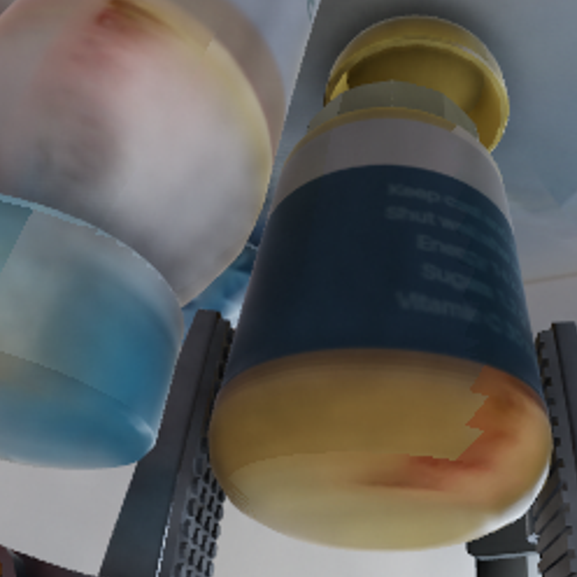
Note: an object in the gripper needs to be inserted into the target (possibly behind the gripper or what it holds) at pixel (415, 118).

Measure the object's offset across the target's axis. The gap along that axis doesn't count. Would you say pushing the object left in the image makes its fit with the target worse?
Yes
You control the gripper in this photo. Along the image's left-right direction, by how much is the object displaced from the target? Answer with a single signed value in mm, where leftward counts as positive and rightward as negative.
+6.9 mm
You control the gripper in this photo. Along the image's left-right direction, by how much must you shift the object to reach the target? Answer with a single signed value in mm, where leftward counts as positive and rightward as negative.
-6.9 mm
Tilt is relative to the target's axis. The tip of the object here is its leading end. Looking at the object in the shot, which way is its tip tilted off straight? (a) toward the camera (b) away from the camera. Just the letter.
b
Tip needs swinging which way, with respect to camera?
Toward the camera.
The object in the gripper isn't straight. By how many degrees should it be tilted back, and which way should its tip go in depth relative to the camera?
7°, tip toward the camera
